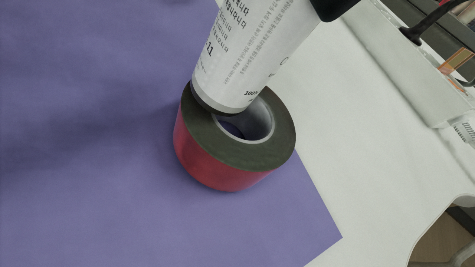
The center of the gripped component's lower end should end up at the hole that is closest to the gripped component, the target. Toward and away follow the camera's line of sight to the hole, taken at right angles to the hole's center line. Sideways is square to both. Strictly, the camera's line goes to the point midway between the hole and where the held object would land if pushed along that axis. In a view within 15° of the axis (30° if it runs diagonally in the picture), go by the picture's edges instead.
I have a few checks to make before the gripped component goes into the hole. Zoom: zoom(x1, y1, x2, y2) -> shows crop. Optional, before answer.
zoom(100, 0, 310, 210)
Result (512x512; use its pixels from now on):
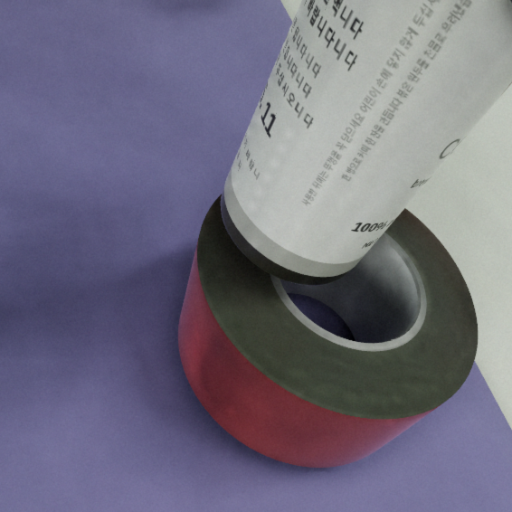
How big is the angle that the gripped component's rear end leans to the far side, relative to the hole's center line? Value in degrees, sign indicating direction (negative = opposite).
2
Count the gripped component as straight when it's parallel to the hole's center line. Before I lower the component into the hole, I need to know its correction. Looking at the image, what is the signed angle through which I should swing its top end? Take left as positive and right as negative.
4°
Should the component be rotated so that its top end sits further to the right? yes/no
no
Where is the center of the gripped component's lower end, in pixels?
[289, 229]
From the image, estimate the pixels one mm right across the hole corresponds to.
5.8
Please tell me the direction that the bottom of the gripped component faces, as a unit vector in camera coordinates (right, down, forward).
[-0.47, 0.49, 0.73]
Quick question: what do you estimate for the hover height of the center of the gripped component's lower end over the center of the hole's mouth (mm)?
3 mm
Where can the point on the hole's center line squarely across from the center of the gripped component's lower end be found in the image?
[359, 263]
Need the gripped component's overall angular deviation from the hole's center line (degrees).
5 deg
